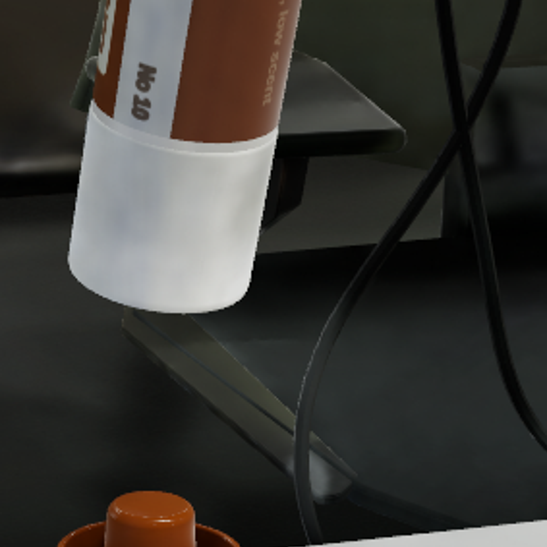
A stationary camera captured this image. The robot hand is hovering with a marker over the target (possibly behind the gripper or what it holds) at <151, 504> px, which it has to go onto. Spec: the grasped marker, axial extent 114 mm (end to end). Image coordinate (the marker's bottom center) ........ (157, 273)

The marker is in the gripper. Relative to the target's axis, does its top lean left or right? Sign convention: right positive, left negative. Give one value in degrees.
7.2
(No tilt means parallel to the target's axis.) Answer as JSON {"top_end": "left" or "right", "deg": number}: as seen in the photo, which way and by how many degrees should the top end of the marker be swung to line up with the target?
{"top_end": "left", "deg": 7.2}
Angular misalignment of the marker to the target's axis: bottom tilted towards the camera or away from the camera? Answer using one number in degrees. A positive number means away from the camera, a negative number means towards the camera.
9.0
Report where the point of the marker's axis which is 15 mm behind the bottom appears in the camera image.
(181, 129)
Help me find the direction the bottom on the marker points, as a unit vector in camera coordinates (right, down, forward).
[-0.10, 0.85, 0.52]
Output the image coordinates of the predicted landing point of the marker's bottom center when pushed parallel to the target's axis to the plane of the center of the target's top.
(151, 503)
